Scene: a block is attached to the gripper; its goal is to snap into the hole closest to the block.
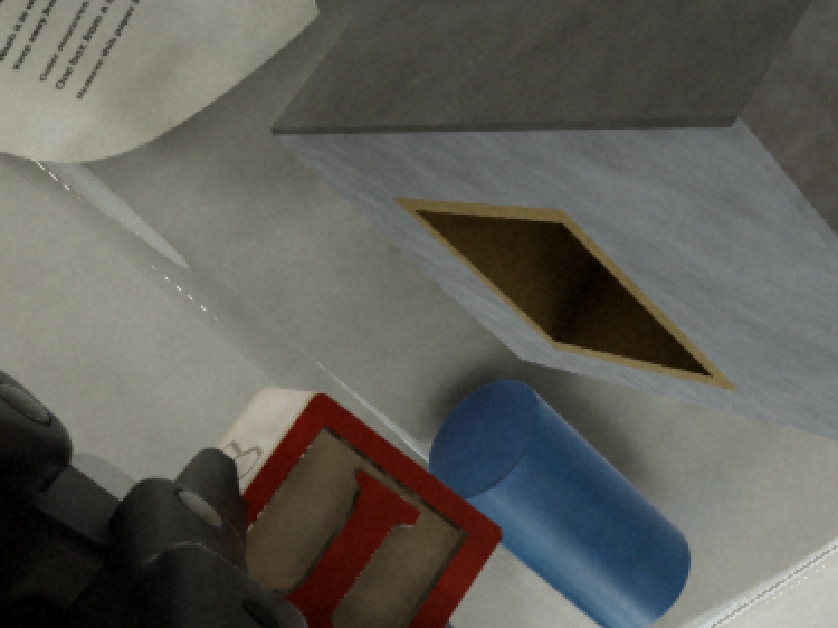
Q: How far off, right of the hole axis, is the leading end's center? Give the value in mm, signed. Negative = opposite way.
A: -8.1
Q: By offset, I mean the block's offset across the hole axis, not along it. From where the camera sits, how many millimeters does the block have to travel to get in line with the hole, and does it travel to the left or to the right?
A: 8.1 mm, to the right
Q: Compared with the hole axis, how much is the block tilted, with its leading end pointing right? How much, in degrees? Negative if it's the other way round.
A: +1
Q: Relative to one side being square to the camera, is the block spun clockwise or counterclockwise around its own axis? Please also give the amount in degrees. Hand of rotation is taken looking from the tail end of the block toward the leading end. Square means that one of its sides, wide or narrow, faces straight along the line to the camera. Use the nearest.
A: Clockwise, 17°
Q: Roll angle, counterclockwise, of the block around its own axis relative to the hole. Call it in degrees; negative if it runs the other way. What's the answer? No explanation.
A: +15
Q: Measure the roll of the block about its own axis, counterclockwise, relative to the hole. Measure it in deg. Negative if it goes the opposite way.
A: +15
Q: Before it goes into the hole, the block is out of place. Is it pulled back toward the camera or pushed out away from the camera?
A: Pushed out
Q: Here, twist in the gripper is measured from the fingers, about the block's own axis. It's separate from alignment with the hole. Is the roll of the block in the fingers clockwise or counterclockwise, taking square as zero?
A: Clockwise
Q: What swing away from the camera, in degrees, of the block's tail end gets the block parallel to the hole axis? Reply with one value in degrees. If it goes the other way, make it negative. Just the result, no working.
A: +1
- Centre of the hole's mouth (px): (557, 290)
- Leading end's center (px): (376, 452)
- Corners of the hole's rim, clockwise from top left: (414, 209), (561, 222), (713, 377), (554, 341)
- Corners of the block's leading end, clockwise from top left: (263, 383), (319, 388), (506, 531), (422, 503)
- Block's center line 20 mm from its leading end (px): (285, 582)
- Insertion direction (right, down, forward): [0.55, -0.81, 0.23]
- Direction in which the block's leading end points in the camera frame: [0.56, -0.79, 0.24]
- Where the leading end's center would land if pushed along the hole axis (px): (497, 270)
